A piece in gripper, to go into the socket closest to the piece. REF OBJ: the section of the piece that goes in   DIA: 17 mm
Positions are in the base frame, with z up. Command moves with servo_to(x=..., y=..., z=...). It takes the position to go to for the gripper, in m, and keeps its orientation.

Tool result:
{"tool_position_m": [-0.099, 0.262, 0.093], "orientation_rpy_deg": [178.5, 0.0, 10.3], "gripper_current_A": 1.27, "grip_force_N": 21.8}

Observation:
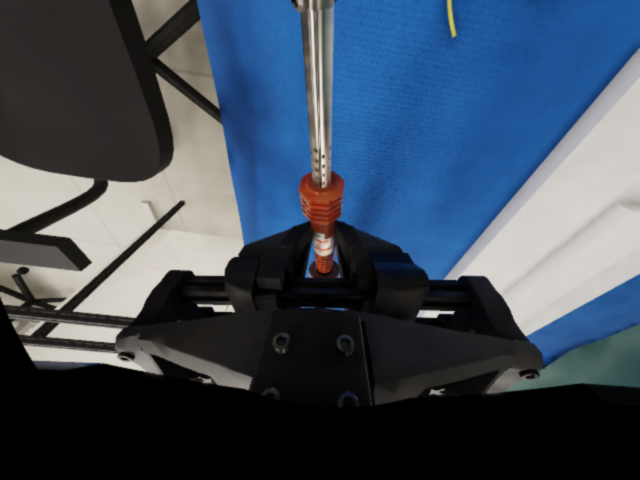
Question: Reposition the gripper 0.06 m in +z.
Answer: servo_to(x=-0.099, y=0.262, z=0.153)
